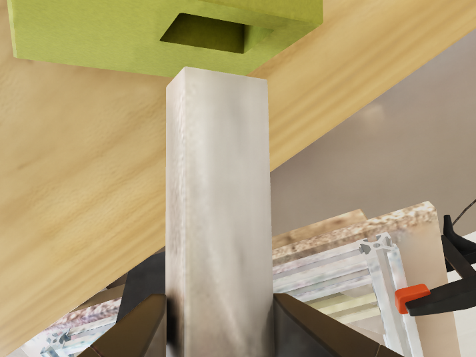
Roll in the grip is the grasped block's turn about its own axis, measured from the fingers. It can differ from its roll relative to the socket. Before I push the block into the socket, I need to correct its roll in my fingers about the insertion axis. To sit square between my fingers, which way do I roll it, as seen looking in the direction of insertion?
Counterclockwise
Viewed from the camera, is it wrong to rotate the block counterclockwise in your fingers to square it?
No
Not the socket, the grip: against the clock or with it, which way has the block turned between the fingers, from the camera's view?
with
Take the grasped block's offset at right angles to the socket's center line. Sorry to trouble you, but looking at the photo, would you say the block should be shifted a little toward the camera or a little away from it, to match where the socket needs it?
toward
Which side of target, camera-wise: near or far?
Far.
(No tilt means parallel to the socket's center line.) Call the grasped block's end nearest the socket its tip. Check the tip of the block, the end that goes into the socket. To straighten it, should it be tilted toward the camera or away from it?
Toward the camera
